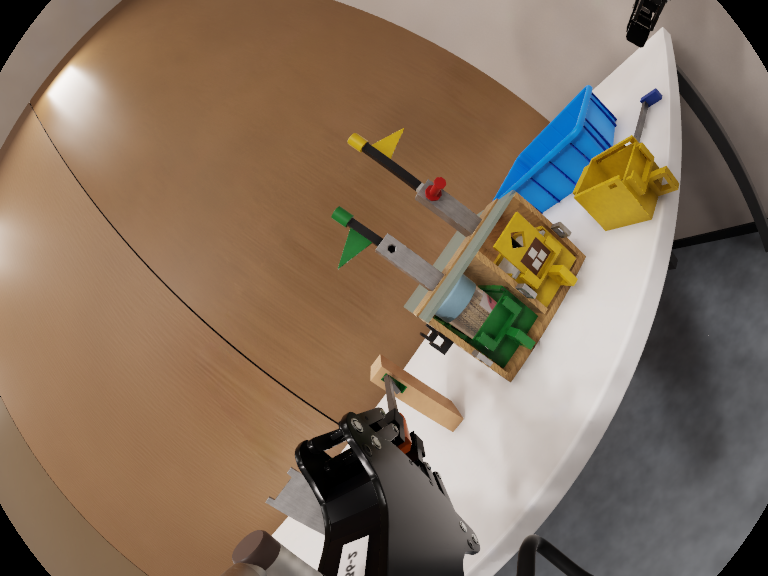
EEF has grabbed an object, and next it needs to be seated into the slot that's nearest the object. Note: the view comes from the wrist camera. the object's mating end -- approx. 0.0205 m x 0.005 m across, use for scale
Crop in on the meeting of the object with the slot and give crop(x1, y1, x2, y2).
crop(340, 350, 440, 450)
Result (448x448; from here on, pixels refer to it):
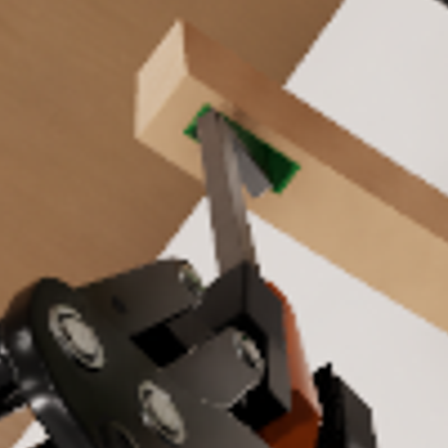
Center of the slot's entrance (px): [242, 149]
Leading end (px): [233, 149]
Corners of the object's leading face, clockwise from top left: [195, 120], [214, 106], [271, 179], [252, 192]
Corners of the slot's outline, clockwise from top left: [209, 106], [296, 164], [275, 191], [188, 134]
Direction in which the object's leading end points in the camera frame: [-0.04, 0.01, 1.00]
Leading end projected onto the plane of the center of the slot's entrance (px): [232, 146]
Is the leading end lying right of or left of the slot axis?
Left
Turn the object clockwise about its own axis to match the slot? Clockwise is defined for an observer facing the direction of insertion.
No
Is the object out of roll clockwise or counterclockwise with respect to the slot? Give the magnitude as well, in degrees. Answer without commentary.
18.2° clockwise
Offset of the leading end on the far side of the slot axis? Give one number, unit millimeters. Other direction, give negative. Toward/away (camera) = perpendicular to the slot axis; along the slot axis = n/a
-1.2
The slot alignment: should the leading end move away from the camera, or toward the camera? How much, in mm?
1.2 mm away
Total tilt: 1.0°
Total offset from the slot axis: 2.3 mm
